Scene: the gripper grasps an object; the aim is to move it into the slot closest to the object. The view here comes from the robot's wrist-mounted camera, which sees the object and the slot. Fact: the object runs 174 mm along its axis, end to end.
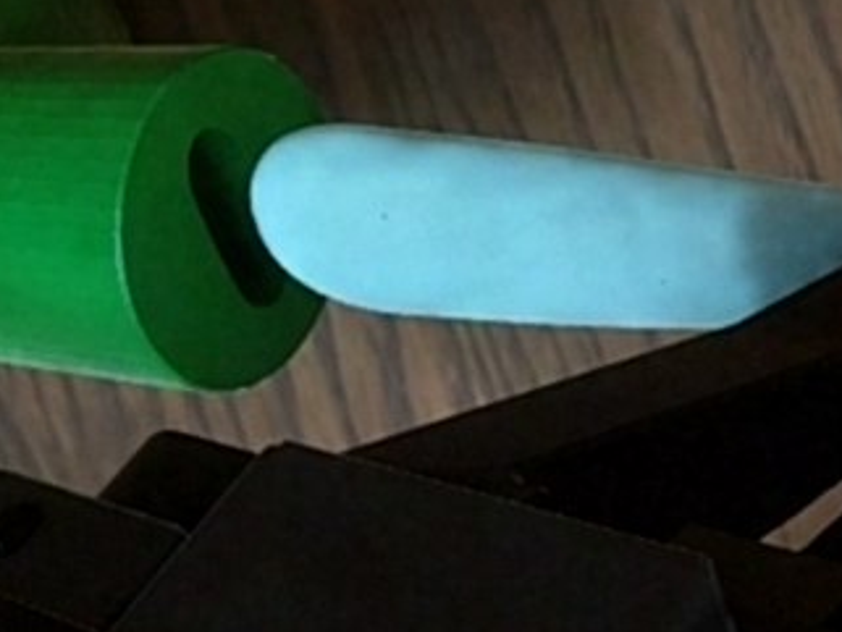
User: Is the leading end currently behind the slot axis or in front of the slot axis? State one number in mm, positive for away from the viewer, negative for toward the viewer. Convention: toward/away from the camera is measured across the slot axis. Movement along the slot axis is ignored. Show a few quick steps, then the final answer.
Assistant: Leading end at (261, 209), slot at (238, 218)
Gap along the axis ≈ 12.5 mm
Pushed straight in, it lands at (173, 203)
Its miss has a component of 66.0 px toward the viewer
Scale that way ≈ 6.01 px/mm
Offset = 66.0 / 6.01 = 11.0 mm
=> -11.0

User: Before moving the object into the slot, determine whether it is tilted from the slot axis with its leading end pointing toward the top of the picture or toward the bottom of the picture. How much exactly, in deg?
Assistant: Up, 1°

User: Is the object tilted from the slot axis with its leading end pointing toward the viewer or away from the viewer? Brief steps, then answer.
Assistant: If it were straight, the object would be seen about 50° from end-on
It's seen about 57° from end-on
Its rear end leans 57 - 50 = 7° away from the viewer, so its leading end points toward the viewer
=> Toward
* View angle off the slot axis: 49°
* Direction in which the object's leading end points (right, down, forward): [-0.82, 0.00, 0.57]
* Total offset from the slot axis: 11.0 mm
